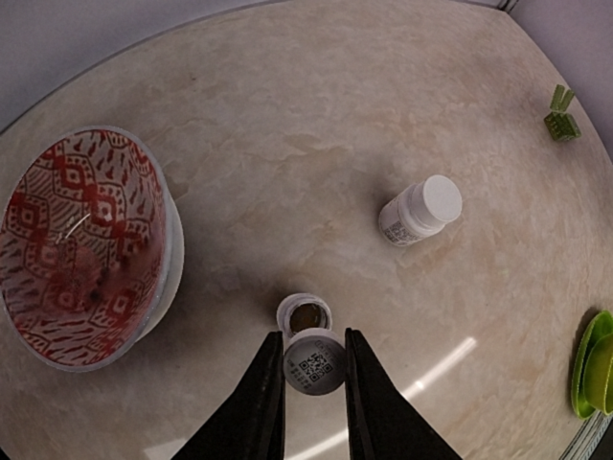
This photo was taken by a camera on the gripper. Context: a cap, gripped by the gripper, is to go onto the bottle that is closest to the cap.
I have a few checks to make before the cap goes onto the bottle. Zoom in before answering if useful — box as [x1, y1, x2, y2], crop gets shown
[250, 280, 420, 450]
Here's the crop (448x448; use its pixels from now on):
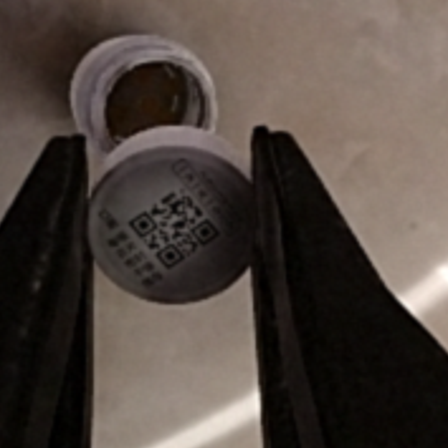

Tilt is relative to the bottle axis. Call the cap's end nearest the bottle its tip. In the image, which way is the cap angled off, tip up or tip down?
Tip up

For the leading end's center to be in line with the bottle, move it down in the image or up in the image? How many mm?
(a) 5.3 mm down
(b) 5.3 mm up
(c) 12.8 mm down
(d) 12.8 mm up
d

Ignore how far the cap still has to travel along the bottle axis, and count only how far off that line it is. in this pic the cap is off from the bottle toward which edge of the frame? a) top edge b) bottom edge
b

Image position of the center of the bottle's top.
[158, 113]

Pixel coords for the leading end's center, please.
[175, 204]

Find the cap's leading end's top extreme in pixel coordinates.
[175, 125]

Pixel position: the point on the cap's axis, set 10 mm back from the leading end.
[174, 225]

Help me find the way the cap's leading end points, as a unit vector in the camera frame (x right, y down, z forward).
[0.05, 0.15, 0.99]

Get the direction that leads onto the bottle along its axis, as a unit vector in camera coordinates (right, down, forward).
[-0.14, 0.24, 0.96]

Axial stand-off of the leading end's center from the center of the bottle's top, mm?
Unclear from nearly end-on: probably 14 to 28 mm. A look from the side would settle it.

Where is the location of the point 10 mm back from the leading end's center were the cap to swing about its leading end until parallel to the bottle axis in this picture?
[187, 219]

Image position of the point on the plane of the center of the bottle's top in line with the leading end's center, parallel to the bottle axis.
[156, 181]

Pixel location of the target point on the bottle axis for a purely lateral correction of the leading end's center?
[177, 125]
